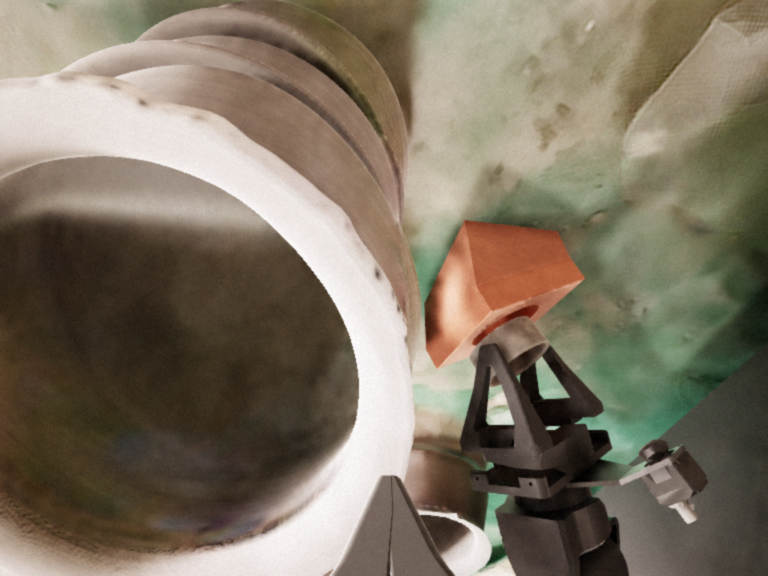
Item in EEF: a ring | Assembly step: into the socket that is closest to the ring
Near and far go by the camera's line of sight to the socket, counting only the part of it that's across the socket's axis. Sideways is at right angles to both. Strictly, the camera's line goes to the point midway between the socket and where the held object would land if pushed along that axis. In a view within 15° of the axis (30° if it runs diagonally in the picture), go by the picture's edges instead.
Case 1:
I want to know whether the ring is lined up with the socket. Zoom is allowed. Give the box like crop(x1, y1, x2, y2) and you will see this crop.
crop(420, 230, 590, 400)
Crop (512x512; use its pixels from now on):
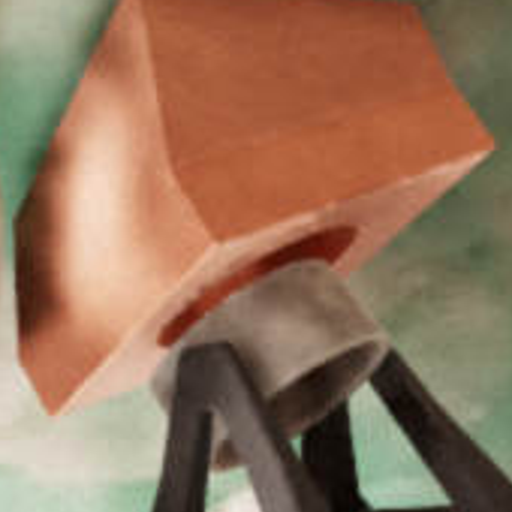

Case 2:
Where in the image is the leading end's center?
[238, 328]

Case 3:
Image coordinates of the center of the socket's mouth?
[257, 289]

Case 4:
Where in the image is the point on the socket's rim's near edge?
[244, 266]

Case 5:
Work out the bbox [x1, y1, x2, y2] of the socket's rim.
[157, 225, 357, 348]

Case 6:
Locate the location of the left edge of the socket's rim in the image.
[158, 346]

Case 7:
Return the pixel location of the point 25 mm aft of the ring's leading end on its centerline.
[297, 404]

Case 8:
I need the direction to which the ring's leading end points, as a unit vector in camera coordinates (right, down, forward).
[-0.49, -0.73, 0.48]

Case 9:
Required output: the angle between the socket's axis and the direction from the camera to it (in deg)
78°

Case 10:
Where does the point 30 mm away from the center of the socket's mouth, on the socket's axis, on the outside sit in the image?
[317, 384]

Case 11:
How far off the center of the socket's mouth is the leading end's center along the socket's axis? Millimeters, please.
8.8 mm

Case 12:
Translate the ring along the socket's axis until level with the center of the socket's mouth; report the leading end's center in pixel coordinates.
[220, 300]

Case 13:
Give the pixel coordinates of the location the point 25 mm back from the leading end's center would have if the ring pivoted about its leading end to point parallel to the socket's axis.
[289, 411]

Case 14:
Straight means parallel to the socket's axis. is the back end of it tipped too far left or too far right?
right

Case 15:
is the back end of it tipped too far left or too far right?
right

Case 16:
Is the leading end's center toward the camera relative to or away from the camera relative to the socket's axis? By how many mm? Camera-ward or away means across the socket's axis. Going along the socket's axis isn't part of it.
Can't tell exactly from this view: somewhere between 23.0 mm toward and 6.0 mm toward. A closer look or another angle would help.

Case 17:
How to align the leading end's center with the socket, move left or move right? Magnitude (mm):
Right, 9.9 mm

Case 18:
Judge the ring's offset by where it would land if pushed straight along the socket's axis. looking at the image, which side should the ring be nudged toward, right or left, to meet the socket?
right

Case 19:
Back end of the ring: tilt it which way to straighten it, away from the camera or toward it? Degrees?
Away from the camera, 5°

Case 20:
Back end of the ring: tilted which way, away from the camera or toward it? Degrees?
Toward the camera, 5°
